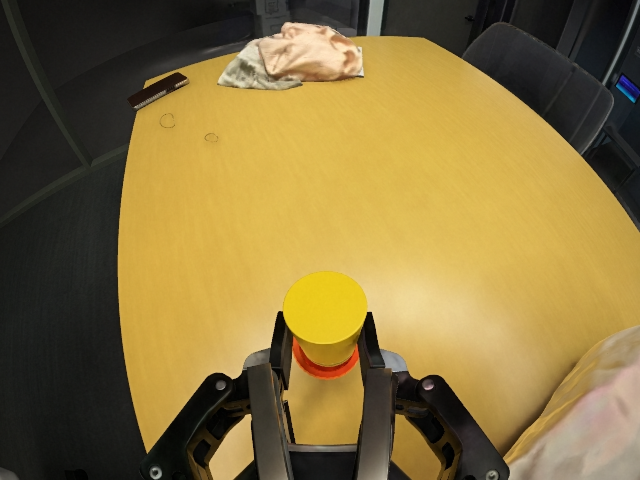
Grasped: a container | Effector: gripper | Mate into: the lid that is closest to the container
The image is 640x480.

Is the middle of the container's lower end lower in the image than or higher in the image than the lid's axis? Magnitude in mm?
lower, 1.5 mm
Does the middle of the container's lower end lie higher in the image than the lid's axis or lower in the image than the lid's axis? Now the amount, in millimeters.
lower, 1.5 mm
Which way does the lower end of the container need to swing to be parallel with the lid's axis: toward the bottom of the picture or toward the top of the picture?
up
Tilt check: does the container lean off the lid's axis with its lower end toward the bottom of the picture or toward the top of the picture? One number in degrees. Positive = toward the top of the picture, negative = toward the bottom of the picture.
-10.9
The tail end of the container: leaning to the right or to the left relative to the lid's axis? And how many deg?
left, 4.9°
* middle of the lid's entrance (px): (327, 343)
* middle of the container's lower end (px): (329, 341)
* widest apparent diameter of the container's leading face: 54 px
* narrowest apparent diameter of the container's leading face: 49 px
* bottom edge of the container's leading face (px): (329, 367)
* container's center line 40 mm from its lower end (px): (325, 313)
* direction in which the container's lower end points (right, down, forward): [0.07, 0.68, 0.73]
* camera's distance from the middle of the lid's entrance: 19.7 cm
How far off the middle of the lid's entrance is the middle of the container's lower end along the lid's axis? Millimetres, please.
Can't tell exactly when looking along the axis: about 7 to 27 mm. A side view would settle it.
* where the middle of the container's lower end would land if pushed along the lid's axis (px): (328, 346)
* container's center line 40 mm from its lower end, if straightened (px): (332, 326)
